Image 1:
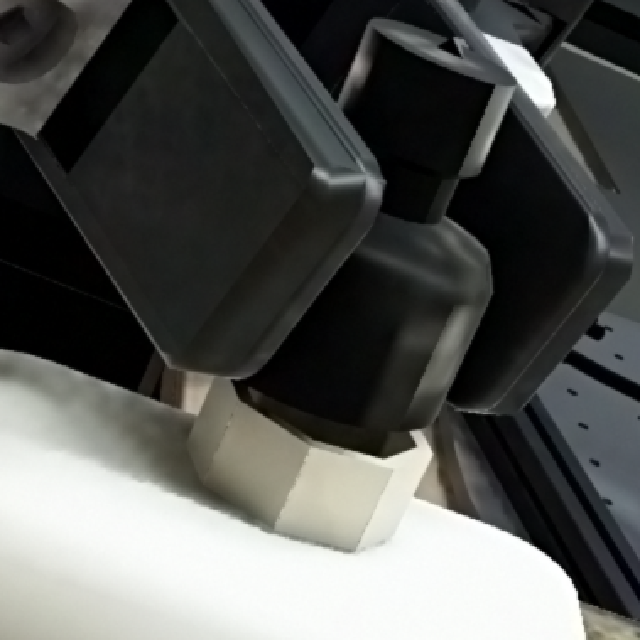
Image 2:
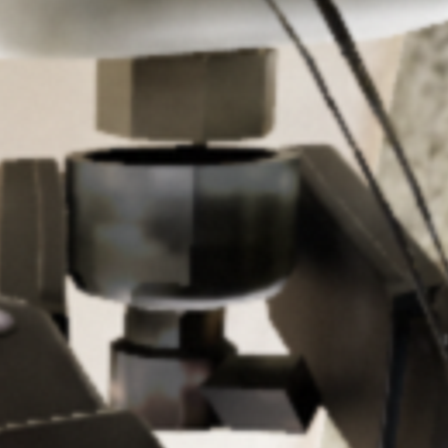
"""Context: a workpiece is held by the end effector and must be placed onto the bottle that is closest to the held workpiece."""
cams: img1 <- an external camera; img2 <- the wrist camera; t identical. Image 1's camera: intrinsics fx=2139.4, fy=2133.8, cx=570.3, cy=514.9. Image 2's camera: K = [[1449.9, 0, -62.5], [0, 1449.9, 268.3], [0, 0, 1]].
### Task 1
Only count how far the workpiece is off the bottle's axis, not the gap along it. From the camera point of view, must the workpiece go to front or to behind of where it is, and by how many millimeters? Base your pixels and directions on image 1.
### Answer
To front, 1 mm

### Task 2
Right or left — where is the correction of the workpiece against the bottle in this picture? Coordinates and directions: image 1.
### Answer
Right
